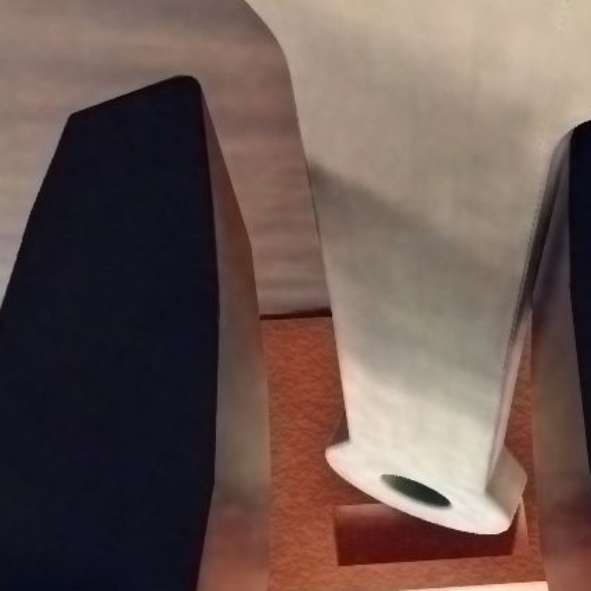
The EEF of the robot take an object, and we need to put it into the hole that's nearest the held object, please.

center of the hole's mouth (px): [429, 530]
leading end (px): [424, 494]
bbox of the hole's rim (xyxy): [331, 494, 530, 566]
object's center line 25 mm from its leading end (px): [426, 437]
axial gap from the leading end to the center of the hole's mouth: 7.4 mm
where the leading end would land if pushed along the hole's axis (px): [424, 518]
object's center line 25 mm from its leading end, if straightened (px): [428, 397]
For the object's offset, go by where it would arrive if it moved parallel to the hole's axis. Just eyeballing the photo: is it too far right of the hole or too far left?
It's too far left.
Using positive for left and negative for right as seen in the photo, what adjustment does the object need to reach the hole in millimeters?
-0.9 mm
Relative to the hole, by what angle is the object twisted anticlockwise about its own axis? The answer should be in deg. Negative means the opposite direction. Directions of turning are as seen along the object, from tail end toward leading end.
-26
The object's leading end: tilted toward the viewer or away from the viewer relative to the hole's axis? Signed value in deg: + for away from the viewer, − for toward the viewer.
12
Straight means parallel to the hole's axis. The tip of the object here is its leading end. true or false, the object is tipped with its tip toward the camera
false
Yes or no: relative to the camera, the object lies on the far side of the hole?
Yes
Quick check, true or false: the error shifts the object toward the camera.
False
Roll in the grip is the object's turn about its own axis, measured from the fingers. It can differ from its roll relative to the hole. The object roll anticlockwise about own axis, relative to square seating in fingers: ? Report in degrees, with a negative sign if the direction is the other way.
-23
